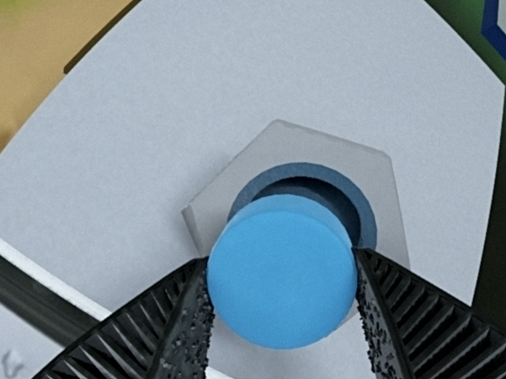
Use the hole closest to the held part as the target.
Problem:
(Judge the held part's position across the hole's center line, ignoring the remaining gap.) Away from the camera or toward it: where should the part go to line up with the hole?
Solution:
Away from it
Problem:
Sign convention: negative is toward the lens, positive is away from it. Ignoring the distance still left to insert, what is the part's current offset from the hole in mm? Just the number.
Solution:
-2.6
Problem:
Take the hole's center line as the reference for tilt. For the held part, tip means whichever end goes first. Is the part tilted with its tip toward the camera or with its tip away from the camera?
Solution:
It's tilted 4° with its tip away from the camera.
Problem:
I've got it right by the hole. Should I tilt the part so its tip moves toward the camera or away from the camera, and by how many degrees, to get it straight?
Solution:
Tip toward the camera, 4°
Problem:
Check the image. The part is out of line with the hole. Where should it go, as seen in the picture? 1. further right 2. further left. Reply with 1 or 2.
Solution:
1
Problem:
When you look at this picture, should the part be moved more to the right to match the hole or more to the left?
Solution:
right
